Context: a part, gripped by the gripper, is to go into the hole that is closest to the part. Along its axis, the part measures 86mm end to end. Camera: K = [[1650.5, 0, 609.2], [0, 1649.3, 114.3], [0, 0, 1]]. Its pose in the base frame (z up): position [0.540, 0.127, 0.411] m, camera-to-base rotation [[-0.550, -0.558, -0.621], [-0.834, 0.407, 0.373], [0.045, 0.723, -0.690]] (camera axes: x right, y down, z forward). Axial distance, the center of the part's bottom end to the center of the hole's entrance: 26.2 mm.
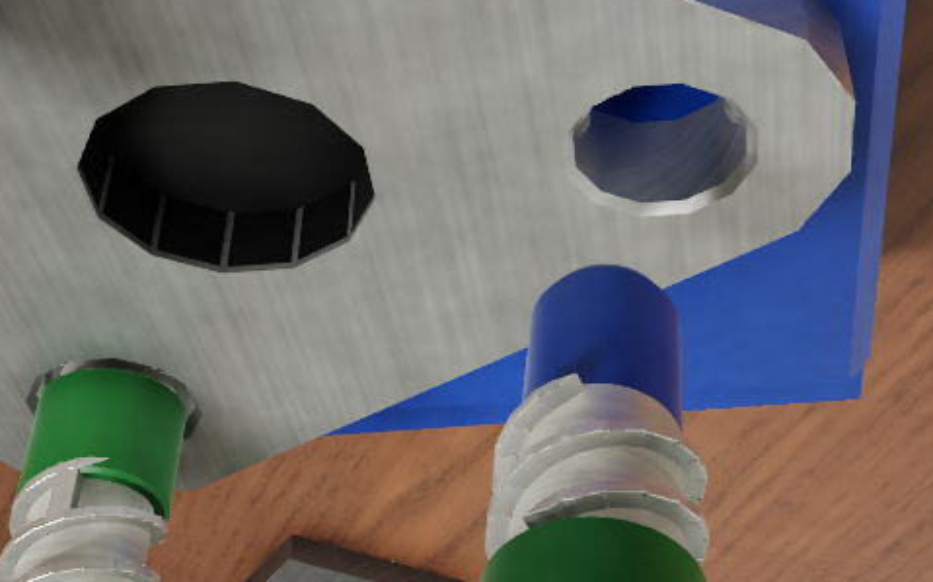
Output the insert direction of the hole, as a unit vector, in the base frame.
[0.00, 0.00, -1.00]
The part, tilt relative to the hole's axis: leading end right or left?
right
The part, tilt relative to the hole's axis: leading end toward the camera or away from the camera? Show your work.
Leading end at (606, 309)
30 mm back along its center line: (597, 519)
If it were straight, that would be at (619, 565)
The difference has a component of 39.1 px toward the camera
At about 5.41 px/mm, that's 39.1 / 5.41 = 7.2 mm
Its tail end leans asin(7.2 / 30) = 14° that way, so its leading end points away from the camera
So: away
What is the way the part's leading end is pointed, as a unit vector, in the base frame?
[-0.24, 0.07, -0.97]
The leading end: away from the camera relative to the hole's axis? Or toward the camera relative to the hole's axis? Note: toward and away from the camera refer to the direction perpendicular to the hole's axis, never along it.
toward
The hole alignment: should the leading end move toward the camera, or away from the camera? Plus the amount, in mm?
4.5 mm away
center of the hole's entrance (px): (661, 152)
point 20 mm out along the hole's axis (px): (673, 285)
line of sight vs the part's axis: 39°
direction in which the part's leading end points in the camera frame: [0.02, -0.54, 0.84]
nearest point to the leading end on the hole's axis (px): (677, 330)
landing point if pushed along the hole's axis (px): (596, 131)
